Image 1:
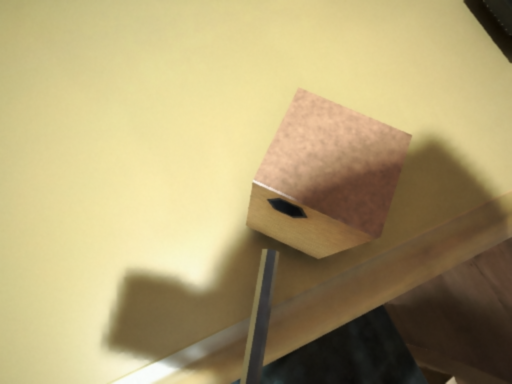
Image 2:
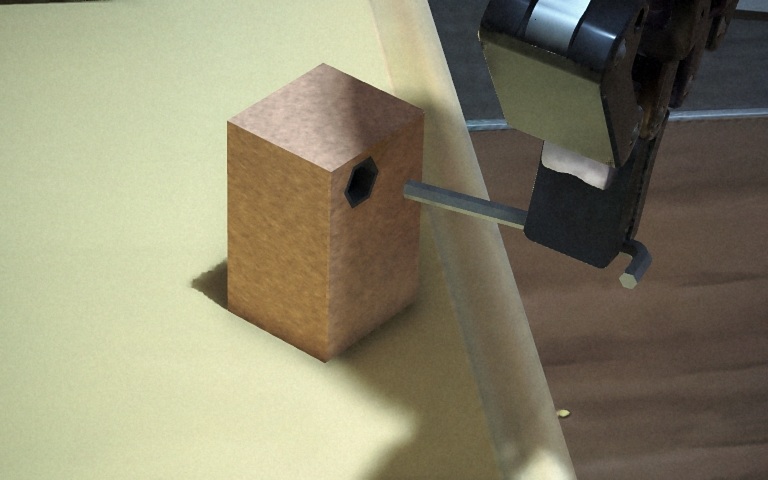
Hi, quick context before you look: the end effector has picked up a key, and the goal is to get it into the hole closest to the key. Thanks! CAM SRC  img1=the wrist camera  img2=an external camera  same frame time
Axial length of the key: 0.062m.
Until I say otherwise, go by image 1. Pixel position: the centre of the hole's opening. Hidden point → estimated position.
[287, 208]
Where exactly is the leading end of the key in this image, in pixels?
[271, 250]
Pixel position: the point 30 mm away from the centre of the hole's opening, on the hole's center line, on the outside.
[241, 313]
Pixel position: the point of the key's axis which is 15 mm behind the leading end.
[260, 313]
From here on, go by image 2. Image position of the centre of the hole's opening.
[361, 182]
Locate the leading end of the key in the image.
[406, 188]
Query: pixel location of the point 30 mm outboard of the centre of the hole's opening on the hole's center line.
[461, 231]
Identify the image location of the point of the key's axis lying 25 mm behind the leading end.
[505, 215]
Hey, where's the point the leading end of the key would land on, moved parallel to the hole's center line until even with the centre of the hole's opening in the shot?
[362, 166]
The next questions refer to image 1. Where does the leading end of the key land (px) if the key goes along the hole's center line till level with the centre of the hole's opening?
[290, 205]
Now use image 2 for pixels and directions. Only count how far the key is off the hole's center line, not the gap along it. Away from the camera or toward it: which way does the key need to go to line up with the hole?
away
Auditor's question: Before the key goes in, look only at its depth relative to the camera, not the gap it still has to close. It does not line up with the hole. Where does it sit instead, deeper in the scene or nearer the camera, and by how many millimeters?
Nearer the camera, 3 mm
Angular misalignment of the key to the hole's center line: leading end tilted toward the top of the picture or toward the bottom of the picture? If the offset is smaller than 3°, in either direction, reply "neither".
Down
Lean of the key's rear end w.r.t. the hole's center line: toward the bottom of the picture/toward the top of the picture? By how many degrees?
Up, 10°
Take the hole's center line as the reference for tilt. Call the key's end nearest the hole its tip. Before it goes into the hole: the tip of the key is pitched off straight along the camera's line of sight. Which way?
Toward the lens
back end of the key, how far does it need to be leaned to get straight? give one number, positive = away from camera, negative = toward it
-10°
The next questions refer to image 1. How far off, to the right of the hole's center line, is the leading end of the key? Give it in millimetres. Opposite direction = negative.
+1
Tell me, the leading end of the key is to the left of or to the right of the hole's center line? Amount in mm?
Right, 1 mm
